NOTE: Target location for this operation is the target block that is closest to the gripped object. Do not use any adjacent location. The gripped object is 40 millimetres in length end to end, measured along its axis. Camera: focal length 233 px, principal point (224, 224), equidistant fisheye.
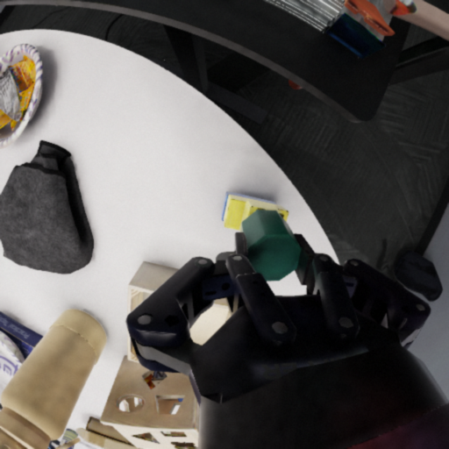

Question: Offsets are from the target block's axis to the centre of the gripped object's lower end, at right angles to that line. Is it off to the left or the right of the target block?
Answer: left
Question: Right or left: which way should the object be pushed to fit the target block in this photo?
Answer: It should be pushed to the right.
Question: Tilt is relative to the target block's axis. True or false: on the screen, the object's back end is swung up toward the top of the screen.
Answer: False
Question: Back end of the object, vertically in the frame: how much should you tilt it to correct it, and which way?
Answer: 10°, up
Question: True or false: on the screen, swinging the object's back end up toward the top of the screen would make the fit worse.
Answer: False
